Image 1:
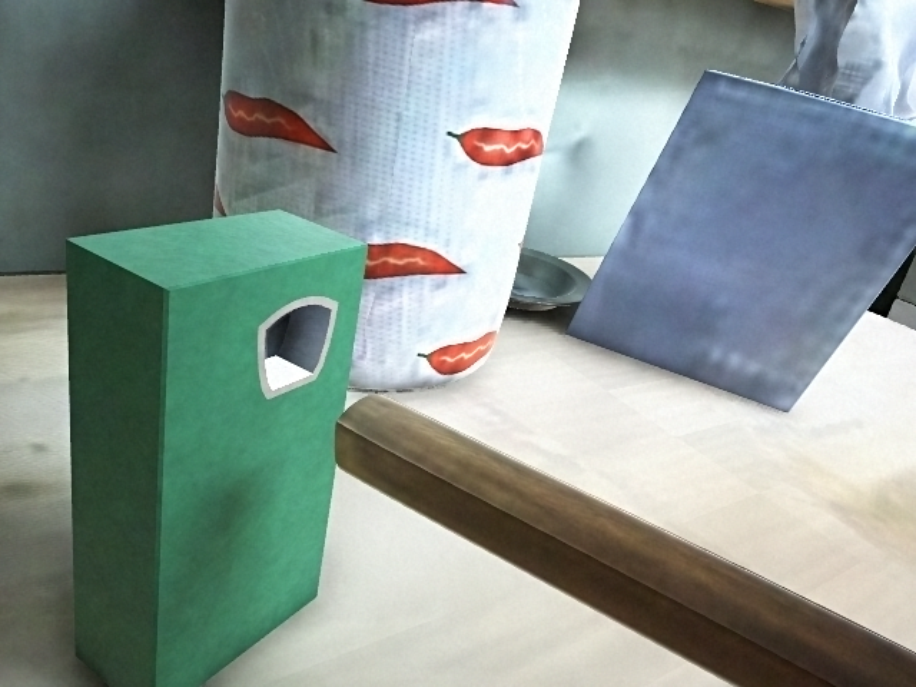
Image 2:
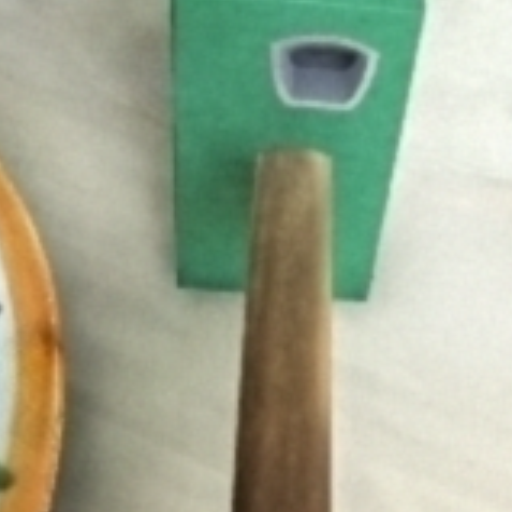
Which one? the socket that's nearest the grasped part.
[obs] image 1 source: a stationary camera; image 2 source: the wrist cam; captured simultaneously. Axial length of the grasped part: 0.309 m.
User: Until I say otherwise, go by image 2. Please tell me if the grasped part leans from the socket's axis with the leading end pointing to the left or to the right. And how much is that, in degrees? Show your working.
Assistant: Leading end at [293, 167]
50 mm back along its center line: [283, 386]
If it were straight, that would be at [280, 385]
The difference has a component of 3.2 px to the right
At about 5.89 px/mm, that's 3.2 / 5.89 = 0.5 mm
Its tail end leans asin(0.5 / 50) = 1° that way, so its leading end points to the left
Answer: Left, 1 degree

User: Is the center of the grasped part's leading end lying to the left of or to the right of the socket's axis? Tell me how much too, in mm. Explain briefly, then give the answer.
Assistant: Leading end at [293, 167], socket at [322, 72]
Gap along the axis ≈ 20.0 mm
Pushed straight in, it lands at [298, 97]
Its miss has a component of 22.8 px to the left
Scale that way ≈ 4.85 px/mm
Offset = 22.8 / 4.85 = 4.7 mm
Answer: Left, 4.7 mm

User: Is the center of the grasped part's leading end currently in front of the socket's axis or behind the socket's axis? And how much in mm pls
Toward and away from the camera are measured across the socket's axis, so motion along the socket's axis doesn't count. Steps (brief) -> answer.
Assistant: Image 2: leading end at [293, 167], socket at [322, 72]
Image 1: leading end at [355, 427], socket at [297, 345]
Let g be the gap along the axis, d the offset away from image 2's camera, and s the offset to the right in image 2
s ≈ -4.7 mm
In image 2 it looks 18.8 mm out along the axis: 0.67 g + 0.74 d + 0.01 s = 18.8
In image 1 it looks 8.7 mm across the axis (down is positive): 0.82 d - 0.57 s = 8.7
Solving: g = 20.0 mm, d = 7.3 mm
Answer: Behind, 7.3 mm
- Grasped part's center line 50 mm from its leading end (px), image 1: [605, 560]
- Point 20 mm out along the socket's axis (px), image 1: [376, 384]
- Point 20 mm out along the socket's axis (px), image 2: [319, 142]
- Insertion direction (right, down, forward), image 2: [0.00, -0.82, 0.58]
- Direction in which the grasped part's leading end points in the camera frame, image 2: [-0.01, -0.82, 0.57]
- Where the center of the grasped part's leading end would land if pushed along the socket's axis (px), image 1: [277, 385]
